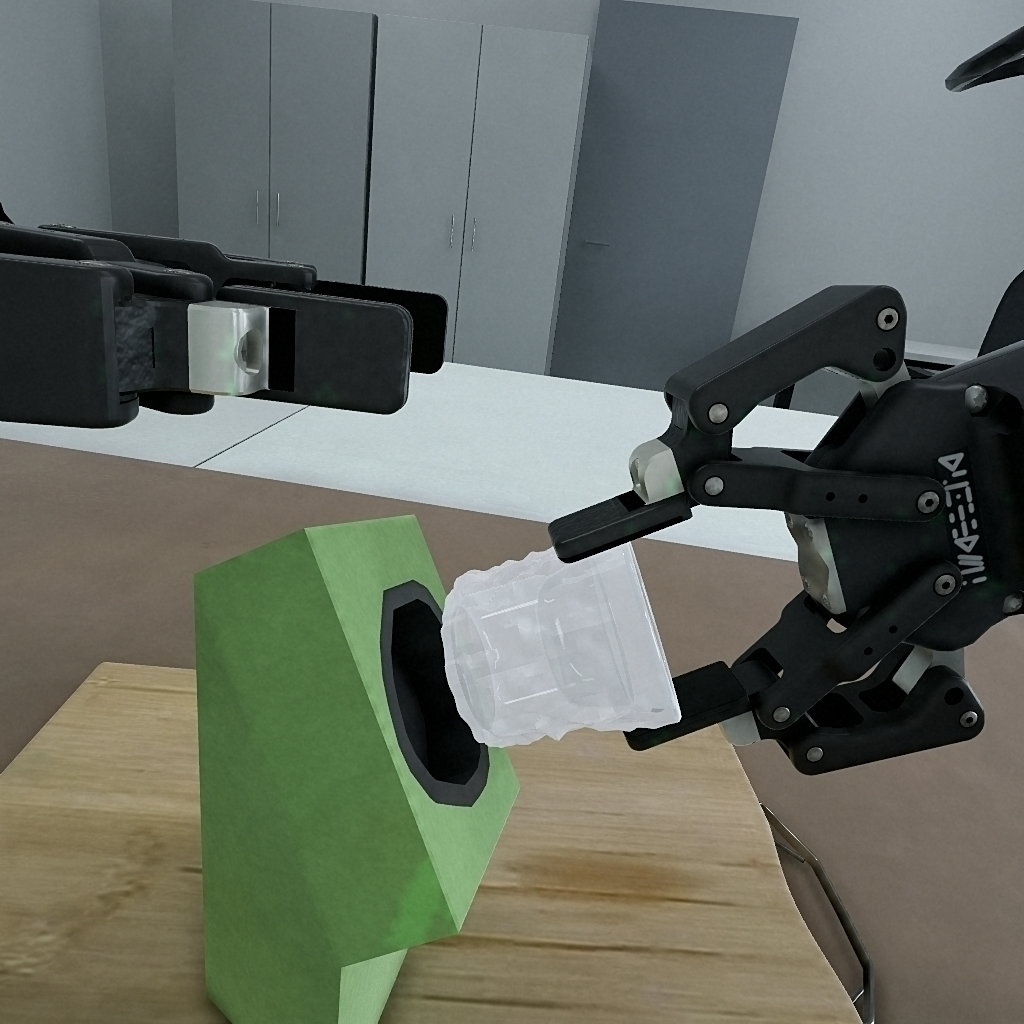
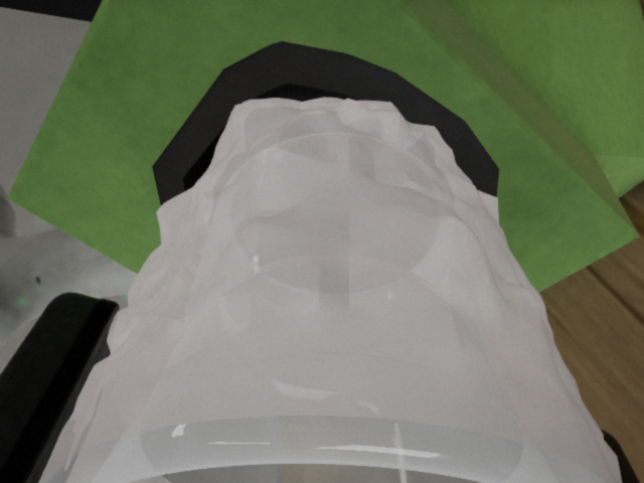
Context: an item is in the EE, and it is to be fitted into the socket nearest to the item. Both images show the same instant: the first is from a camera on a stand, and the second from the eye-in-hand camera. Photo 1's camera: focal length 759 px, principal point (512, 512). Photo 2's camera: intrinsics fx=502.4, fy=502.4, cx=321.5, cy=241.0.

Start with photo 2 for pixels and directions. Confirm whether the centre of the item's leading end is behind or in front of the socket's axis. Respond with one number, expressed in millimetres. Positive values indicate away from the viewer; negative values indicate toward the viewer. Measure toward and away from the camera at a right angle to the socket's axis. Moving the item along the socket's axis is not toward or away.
-8.9
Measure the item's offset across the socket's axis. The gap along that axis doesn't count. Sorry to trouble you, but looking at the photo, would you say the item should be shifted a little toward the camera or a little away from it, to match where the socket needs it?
away
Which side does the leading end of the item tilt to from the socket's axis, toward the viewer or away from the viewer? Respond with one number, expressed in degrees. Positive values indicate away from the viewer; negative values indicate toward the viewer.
-1
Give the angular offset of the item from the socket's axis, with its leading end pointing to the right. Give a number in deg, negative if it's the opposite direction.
-5
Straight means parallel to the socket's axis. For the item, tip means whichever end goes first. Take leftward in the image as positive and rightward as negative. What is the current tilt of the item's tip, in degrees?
5°
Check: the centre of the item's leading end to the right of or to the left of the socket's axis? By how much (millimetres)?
Right, 1.4 mm
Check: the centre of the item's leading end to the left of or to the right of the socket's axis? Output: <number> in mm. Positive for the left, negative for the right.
-1.4
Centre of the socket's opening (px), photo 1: (436, 690)
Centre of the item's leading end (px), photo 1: (468, 662)
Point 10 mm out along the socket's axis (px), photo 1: (467, 679)
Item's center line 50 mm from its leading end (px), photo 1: (630, 618)
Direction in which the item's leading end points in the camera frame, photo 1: [-0.95, 0.29, 0.16]
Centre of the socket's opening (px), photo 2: (312, 226)
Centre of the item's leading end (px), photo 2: (320, 224)
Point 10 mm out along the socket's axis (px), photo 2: (306, 258)
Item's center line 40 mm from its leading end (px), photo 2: (309, 430)
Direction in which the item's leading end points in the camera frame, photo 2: [0.03, -0.68, 0.73]
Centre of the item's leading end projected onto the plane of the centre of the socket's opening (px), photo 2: (326, 194)
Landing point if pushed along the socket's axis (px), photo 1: (440, 673)
